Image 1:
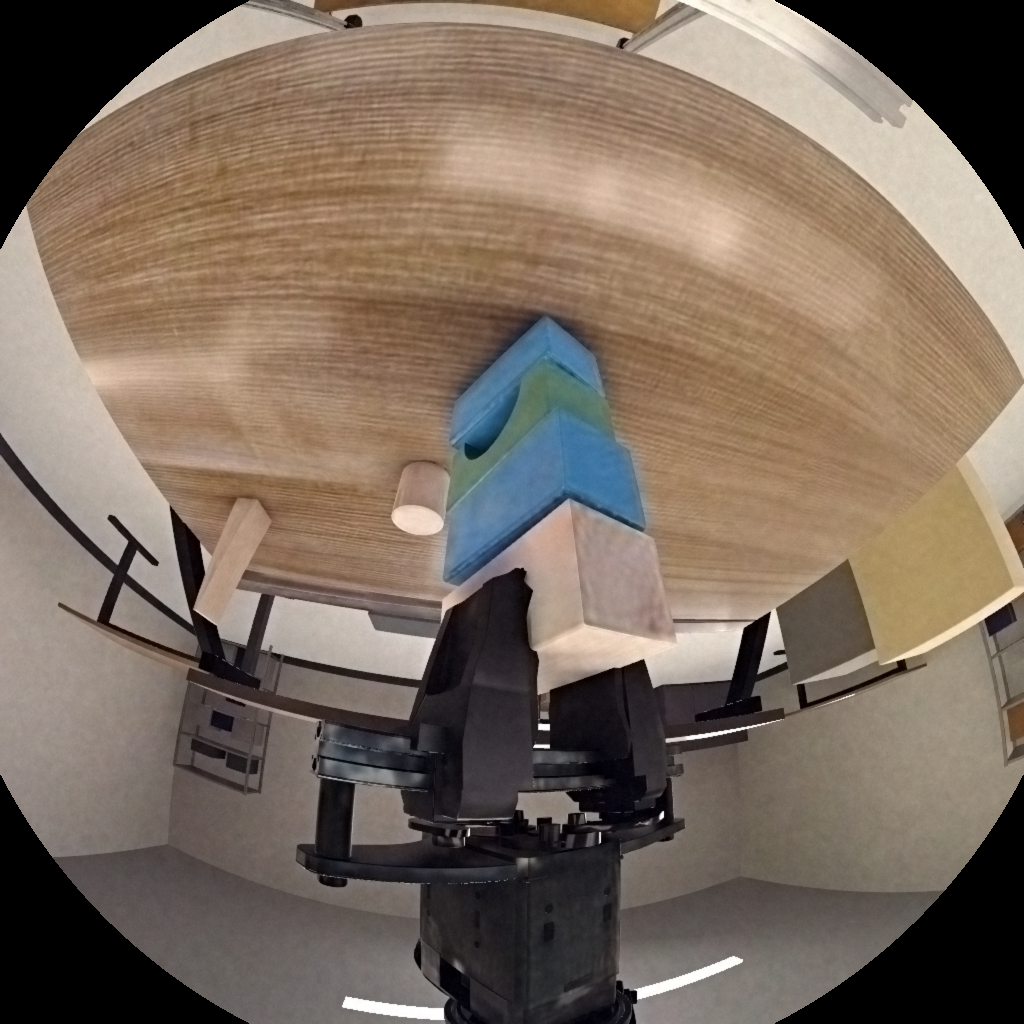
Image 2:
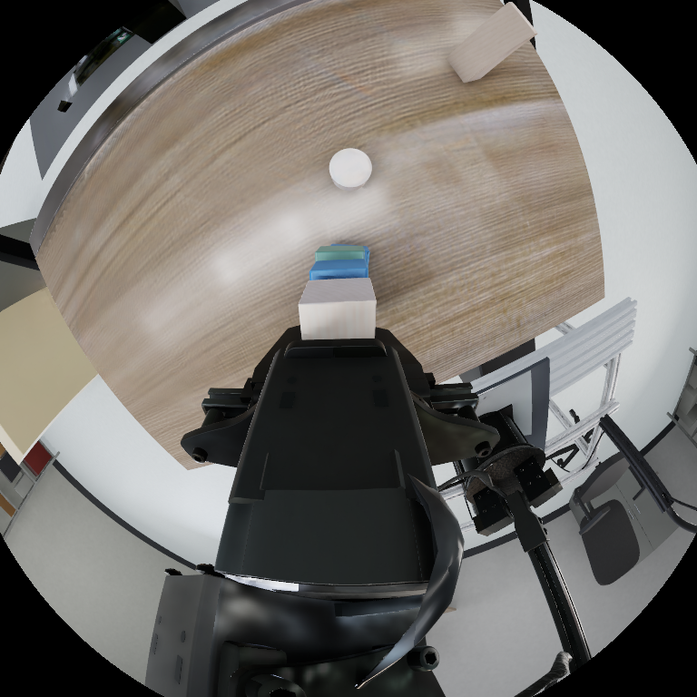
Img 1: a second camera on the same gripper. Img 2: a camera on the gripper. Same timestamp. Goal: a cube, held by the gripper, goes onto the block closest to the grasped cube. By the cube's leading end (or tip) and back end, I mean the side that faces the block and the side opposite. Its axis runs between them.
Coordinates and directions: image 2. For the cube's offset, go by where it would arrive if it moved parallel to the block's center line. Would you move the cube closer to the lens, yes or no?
Yes

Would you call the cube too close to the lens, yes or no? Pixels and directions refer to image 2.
No

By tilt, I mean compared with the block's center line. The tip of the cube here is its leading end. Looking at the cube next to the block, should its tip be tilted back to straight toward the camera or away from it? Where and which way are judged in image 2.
Its tip should be tilted back away from the camera.
